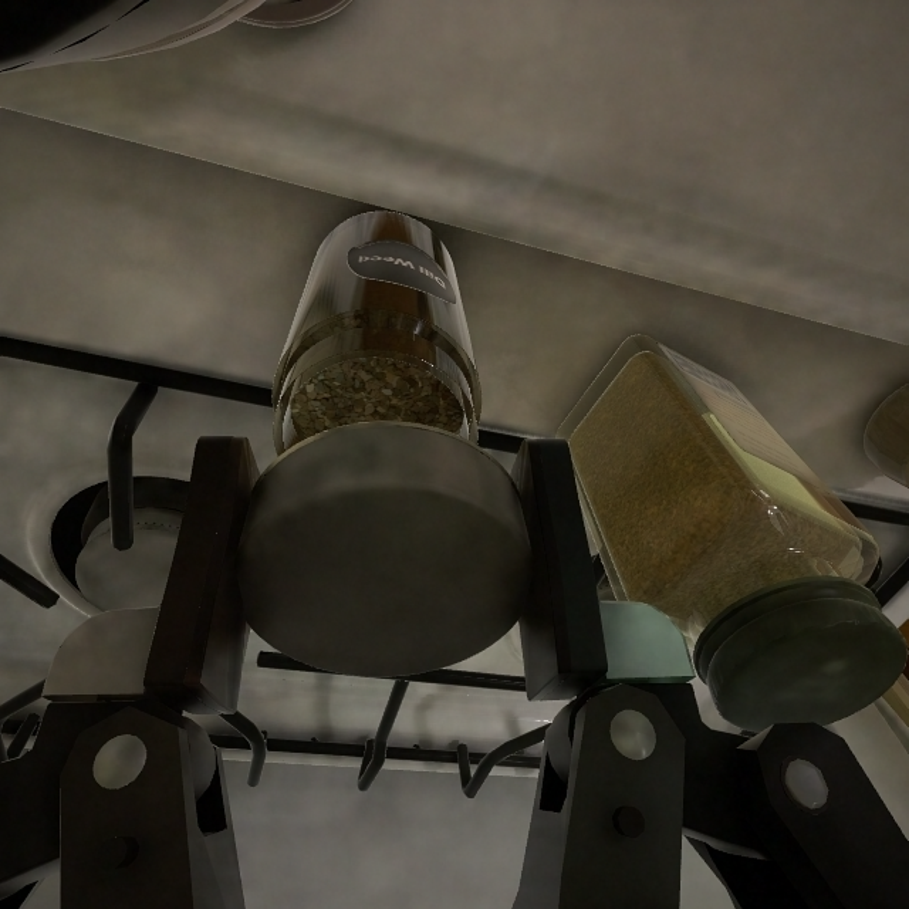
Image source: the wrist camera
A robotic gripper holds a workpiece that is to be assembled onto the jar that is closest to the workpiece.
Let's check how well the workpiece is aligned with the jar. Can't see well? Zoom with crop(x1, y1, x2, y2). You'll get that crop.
crop(110, 160, 630, 680)
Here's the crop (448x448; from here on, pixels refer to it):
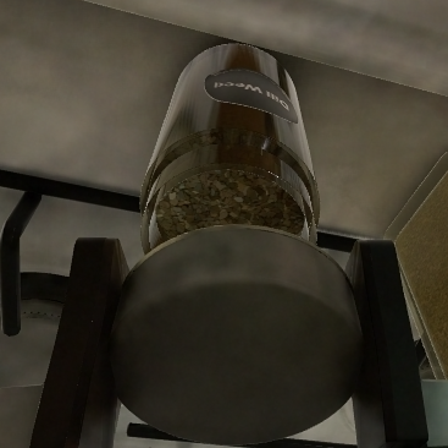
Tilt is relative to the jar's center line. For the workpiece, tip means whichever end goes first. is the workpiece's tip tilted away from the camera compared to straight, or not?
no
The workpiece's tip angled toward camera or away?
toward
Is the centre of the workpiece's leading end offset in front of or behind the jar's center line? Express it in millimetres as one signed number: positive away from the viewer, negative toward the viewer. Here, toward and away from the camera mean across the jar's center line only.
+2
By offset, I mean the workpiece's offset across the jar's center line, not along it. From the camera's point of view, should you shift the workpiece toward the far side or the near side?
The near side
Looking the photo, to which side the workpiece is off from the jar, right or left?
Right
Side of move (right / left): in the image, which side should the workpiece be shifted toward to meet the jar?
Left
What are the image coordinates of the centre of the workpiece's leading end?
(239, 319)
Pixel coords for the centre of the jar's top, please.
(230, 242)
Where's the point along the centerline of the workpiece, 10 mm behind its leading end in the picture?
(239, 359)
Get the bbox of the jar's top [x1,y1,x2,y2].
[141, 162, 317, 308]
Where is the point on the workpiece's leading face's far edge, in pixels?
(236, 391)
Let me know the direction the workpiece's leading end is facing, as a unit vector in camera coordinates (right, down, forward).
[-0.08, -0.62, 0.78]
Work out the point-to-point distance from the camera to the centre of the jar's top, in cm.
11.7 cm
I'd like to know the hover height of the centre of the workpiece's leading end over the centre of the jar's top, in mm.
22 mm
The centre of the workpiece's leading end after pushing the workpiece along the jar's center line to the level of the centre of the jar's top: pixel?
(240, 251)
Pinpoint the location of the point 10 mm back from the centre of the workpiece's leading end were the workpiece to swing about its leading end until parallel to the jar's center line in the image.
(238, 357)
